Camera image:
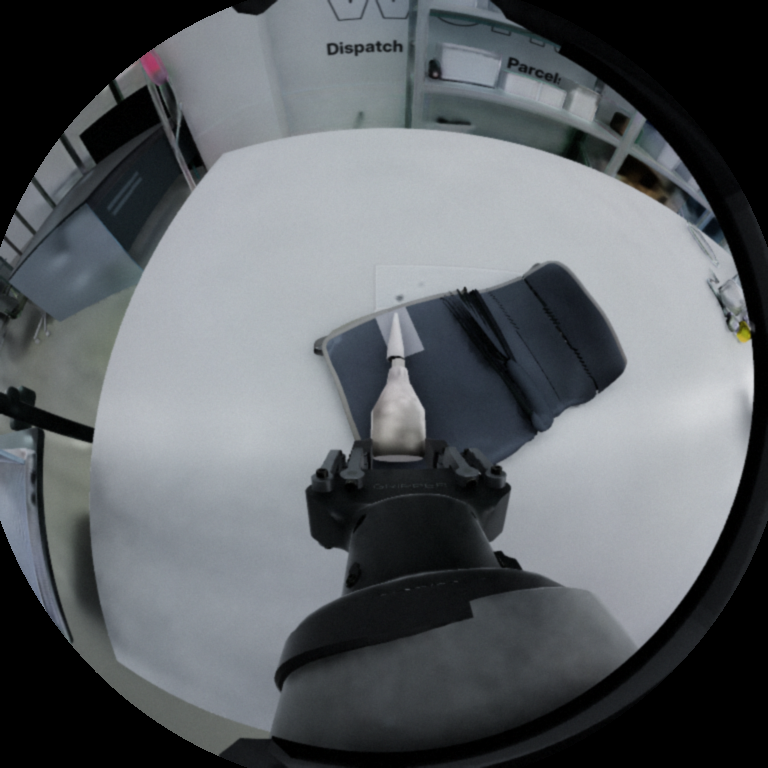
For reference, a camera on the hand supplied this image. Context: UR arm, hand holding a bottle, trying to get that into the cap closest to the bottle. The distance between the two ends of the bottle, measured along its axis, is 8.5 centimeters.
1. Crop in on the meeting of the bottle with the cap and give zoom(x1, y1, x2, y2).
zoom(360, 320, 460, 420)
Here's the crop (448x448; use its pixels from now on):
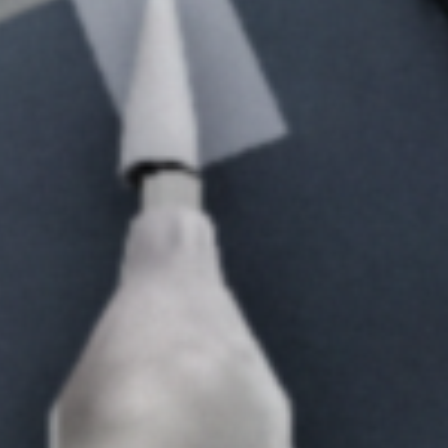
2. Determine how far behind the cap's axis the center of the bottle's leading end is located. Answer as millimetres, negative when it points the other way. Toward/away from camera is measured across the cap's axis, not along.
-1.8
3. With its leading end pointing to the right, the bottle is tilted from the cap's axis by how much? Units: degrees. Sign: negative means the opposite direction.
-1
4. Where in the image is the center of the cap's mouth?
[159, 177]
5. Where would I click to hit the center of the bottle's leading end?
[171, 184]
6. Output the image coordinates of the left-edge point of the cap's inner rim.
[125, 177]
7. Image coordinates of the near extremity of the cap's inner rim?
[159, 161]
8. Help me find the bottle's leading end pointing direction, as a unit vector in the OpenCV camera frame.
[0.02, -0.92, 0.39]
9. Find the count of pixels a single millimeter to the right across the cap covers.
5.0
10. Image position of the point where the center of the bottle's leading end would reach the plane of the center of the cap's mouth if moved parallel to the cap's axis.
[171, 173]
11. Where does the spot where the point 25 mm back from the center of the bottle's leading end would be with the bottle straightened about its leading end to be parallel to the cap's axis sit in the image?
[170, 303]
